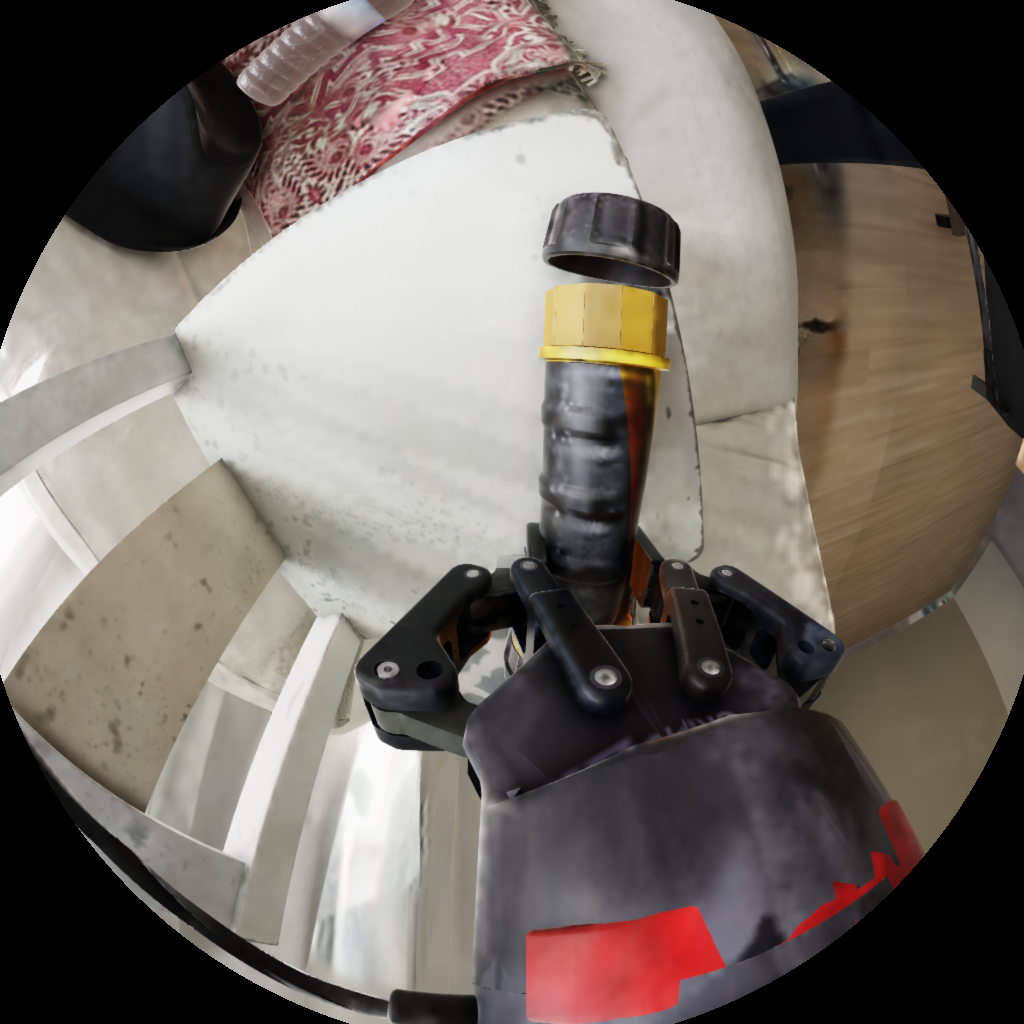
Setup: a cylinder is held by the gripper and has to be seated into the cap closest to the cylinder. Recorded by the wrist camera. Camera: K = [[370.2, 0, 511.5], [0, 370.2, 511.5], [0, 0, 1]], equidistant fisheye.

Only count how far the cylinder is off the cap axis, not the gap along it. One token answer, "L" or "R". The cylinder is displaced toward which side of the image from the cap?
R

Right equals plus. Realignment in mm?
-1 mm

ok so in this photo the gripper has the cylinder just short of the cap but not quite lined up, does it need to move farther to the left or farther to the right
farther to the left

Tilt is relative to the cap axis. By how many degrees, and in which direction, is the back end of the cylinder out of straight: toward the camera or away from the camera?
5°, toward the camera

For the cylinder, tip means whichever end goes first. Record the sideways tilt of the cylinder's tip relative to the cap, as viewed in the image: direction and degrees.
Left, 7°
